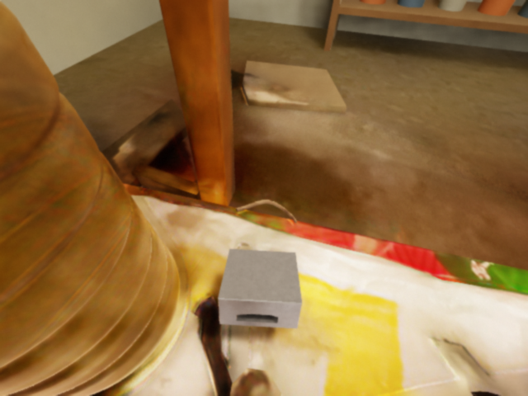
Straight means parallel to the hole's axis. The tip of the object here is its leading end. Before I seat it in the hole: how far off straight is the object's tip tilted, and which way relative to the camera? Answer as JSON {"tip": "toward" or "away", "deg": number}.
{"tip": "away", "deg": 22.4}

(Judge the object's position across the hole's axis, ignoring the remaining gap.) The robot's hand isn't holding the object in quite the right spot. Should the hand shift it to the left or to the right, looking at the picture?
It should shift it to the left.

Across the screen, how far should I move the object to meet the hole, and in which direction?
0.8 mm to the left
